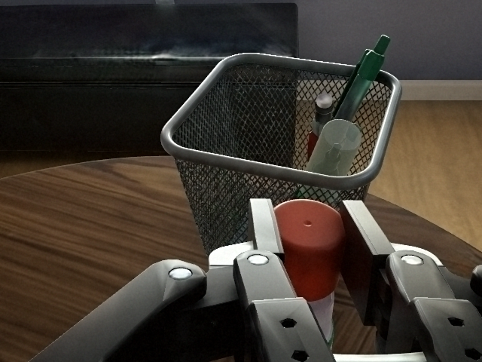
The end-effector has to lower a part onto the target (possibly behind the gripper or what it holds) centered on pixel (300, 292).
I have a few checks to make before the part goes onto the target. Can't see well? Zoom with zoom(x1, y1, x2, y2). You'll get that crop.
zoom(220, 180, 400, 360)
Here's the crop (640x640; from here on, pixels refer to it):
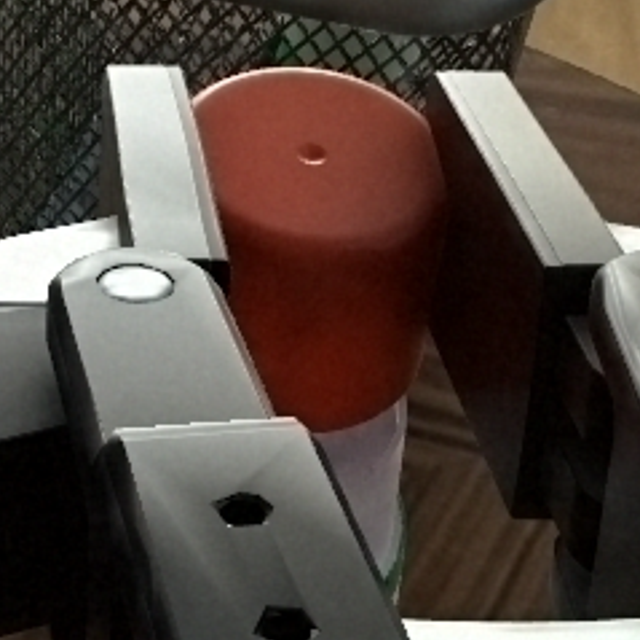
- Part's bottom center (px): (282, 326)
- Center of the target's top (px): (286, 399)
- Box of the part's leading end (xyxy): [143, 228, 421, 436]
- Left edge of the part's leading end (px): (144, 307)
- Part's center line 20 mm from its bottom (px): (310, 166)
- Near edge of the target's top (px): (280, 500)
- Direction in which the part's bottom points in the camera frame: [-0.05, 0.80, 0.60]
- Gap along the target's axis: 11 mm
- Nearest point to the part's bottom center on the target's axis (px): (291, 326)
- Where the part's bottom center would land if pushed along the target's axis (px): (278, 399)
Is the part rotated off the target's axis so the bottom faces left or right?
Left
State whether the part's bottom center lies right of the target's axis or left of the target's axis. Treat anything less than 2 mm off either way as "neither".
neither
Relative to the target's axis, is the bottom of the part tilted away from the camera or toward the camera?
Toward
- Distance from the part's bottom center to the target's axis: 1 mm
